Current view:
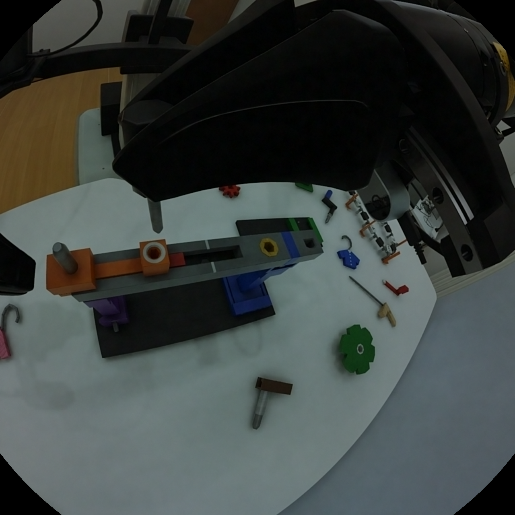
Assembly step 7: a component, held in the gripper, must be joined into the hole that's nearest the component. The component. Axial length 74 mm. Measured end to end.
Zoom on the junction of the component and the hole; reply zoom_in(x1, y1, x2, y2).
zoom_in(110, 170, 210, 270)
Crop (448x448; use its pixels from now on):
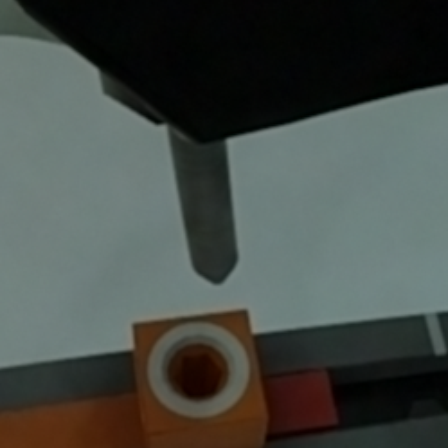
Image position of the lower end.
[217, 278]
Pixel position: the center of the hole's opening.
[198, 368]
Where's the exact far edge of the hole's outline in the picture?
[200, 337]
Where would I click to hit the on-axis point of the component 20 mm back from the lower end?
[203, 185]
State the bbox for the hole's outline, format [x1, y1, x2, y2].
[165, 338, 231, 400]
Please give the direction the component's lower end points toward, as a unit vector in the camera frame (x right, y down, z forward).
[-0.30, 0.40, 0.87]
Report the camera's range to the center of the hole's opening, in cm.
14.8 cm
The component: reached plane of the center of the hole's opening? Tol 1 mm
no
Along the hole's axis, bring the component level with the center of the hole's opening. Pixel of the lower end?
[211, 367]
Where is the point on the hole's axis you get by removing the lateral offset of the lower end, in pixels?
[203, 280]
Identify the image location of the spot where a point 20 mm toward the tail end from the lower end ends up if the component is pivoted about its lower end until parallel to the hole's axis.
[227, 182]
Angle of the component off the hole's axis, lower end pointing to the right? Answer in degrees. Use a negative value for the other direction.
7
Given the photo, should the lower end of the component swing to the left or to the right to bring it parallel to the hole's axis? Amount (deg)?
left, 7°
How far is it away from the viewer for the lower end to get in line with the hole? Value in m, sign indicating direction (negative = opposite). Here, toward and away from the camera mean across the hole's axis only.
-0.0003
